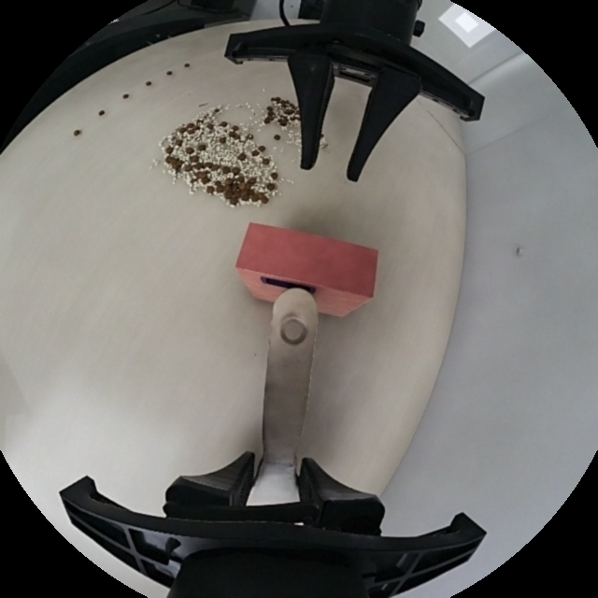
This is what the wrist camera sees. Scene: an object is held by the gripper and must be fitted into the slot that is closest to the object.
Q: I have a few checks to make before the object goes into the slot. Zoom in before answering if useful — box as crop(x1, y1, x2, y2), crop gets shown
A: crop(180, 210, 400, 430)
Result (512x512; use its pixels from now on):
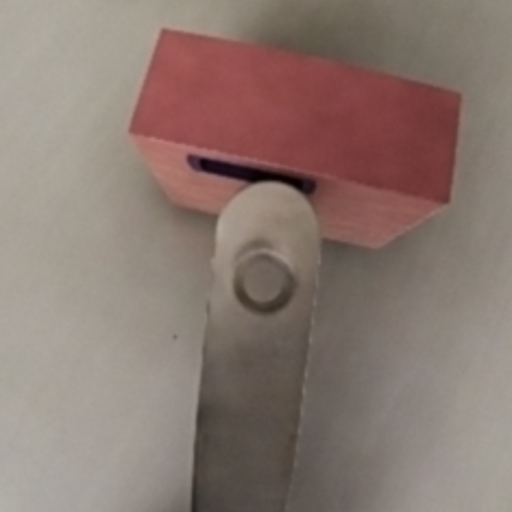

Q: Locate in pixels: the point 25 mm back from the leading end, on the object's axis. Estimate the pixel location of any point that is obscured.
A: [262, 289]

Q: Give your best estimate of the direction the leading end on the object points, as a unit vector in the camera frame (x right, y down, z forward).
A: [0.11, -0.99, 0.12]

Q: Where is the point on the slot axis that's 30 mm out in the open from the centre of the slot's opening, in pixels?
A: [223, 293]

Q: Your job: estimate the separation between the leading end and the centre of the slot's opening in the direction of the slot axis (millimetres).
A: 2.6

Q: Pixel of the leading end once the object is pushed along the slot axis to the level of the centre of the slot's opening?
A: [277, 171]

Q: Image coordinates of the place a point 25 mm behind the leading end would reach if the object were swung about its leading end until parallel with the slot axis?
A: [251, 287]

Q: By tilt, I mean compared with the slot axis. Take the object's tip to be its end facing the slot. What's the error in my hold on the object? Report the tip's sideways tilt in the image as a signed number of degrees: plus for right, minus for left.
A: -6°

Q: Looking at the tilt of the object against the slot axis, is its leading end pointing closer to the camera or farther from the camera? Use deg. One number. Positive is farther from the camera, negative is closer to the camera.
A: -5

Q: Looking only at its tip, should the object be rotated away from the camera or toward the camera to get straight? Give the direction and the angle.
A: Away from the camera, 5°

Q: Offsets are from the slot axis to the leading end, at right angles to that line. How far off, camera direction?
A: 8.4 mm too close to the camera.

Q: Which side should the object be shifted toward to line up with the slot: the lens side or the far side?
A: the far side

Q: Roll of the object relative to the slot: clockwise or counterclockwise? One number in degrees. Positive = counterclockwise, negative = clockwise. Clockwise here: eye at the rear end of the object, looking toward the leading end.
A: -1
